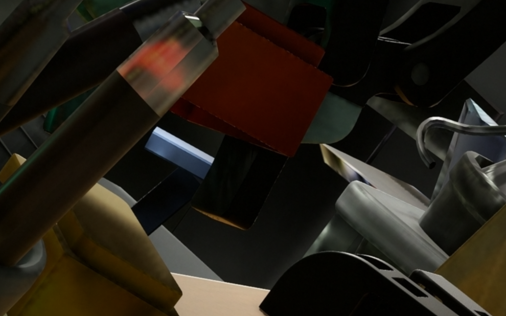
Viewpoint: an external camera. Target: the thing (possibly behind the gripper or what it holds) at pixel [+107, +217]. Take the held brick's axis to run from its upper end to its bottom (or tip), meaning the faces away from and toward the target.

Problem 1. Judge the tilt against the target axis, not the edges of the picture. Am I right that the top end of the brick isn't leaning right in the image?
Yes

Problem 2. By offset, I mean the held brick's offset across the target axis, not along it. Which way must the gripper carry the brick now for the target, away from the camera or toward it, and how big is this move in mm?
Toward the camera, 3 mm.

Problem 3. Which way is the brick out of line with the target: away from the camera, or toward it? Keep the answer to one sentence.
It is out of line away from the camera.

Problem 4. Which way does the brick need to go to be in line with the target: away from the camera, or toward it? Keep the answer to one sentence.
It needs to go toward the camera.

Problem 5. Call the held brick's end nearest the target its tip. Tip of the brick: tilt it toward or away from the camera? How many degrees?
Away, 9.7°

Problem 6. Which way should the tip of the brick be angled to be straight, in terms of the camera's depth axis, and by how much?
Away from the camera, 9.7°

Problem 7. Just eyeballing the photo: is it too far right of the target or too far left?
It's too far left.

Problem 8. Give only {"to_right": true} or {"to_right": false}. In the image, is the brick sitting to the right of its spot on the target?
{"to_right": false}

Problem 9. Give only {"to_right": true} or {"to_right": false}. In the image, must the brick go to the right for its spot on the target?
{"to_right": true}
